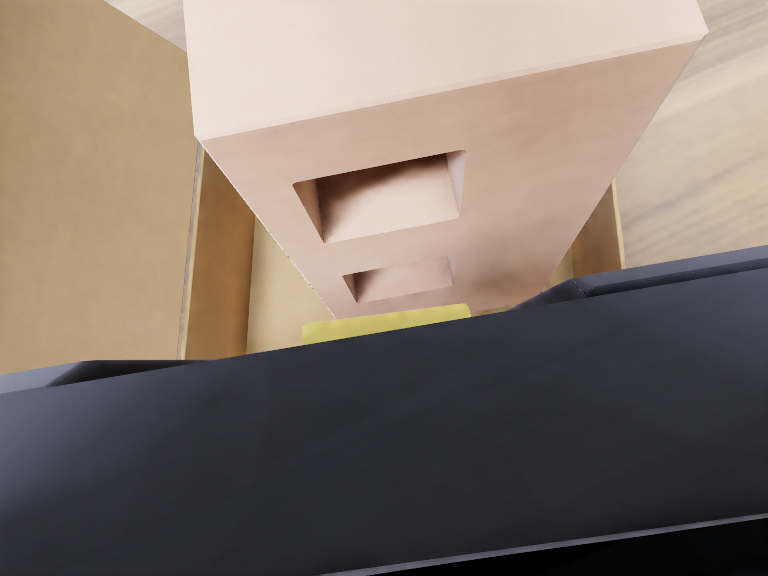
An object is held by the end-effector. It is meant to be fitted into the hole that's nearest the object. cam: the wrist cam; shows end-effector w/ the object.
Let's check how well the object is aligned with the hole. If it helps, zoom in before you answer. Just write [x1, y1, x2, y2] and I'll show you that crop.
[200, 50, 570, 420]
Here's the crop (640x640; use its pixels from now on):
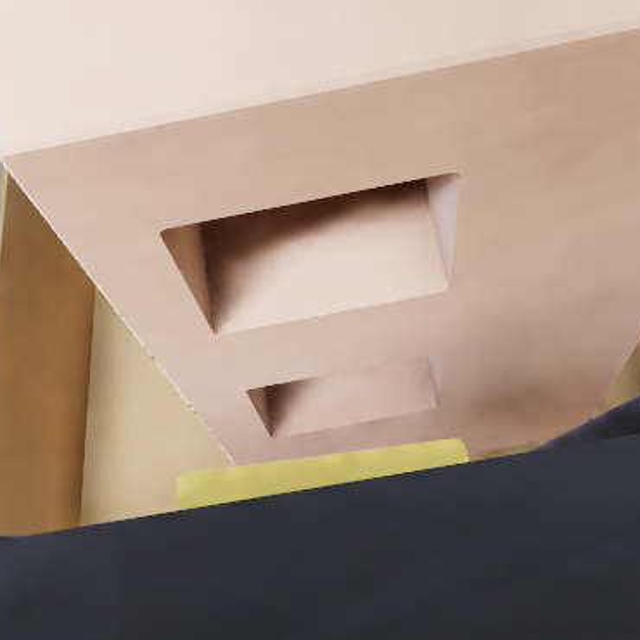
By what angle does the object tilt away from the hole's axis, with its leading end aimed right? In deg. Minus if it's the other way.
1
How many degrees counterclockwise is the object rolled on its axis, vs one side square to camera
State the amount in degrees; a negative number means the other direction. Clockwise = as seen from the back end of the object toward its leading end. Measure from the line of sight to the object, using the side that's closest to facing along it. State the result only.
-3
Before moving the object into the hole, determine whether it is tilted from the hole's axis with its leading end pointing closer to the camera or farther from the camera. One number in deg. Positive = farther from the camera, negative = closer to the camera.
5
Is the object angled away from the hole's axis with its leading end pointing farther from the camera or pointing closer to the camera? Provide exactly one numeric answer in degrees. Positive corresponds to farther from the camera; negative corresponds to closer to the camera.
5
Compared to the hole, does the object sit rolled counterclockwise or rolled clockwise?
clockwise
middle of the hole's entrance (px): [321, 264]
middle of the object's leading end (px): [318, 496]
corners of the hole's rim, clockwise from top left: [157, 230], [460, 170], [449, 290], [215, 335]
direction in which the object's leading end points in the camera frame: [-0.14, -0.92, 0.37]
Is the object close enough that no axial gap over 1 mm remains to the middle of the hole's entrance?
no
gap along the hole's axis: 28 mm
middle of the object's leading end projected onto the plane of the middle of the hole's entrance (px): [280, 271]
